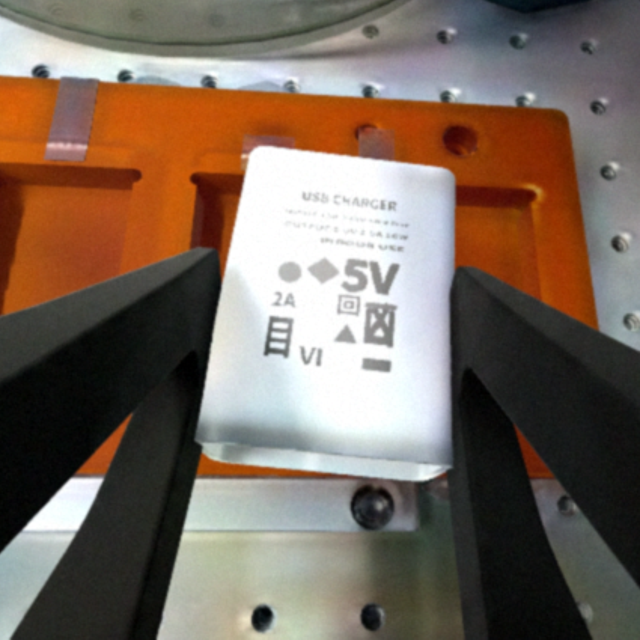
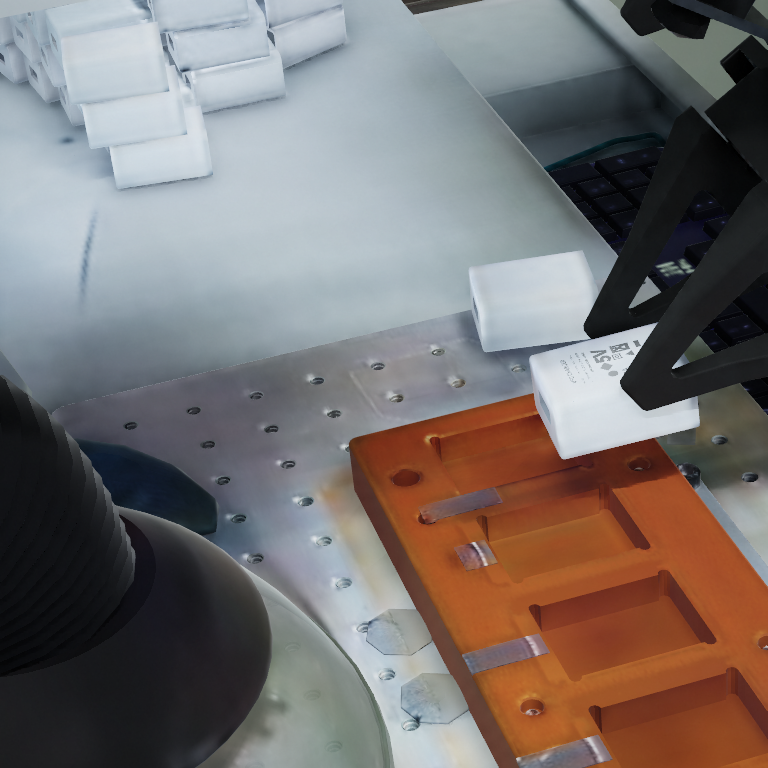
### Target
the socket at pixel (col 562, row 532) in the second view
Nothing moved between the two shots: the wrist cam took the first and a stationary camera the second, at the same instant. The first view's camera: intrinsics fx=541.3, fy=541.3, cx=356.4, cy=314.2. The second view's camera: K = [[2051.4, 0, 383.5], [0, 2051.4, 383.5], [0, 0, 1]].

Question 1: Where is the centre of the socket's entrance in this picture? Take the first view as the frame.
(263, 261)
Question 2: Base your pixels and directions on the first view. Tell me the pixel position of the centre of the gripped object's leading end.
(334, 339)
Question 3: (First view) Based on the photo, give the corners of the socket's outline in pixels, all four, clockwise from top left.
(190, 170), (345, 178), (342, 360), (169, 356)
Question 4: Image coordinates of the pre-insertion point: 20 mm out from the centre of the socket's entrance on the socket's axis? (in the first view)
(255, 221)
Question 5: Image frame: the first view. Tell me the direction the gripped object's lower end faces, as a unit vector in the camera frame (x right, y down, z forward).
[-0.08, 0.36, 0.93]
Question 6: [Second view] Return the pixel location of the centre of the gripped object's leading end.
(616, 418)
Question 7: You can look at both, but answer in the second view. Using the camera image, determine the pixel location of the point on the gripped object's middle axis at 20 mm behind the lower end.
(610, 368)
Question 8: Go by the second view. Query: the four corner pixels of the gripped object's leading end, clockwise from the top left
(535, 408), (667, 376), (699, 429), (562, 463)
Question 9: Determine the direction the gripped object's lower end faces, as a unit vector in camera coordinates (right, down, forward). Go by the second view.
[0.15, 0.82, 0.56]
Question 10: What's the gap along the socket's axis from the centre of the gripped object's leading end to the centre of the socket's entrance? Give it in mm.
27 mm
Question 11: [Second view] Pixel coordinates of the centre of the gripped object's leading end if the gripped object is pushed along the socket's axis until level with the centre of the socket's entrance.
(618, 486)
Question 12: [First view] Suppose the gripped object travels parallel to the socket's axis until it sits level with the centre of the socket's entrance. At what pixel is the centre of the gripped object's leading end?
(328, 371)
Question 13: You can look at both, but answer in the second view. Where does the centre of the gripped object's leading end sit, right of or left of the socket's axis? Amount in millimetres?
right, 19 mm
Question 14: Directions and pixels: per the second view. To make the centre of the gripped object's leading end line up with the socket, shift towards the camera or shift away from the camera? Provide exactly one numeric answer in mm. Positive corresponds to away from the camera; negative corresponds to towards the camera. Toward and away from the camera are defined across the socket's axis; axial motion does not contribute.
-24
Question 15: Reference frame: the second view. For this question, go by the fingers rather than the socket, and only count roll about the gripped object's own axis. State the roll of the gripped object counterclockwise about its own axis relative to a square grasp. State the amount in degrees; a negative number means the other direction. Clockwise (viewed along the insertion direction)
-2.4
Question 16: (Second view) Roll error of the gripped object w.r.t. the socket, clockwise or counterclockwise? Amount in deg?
clockwise, 5.0 deg
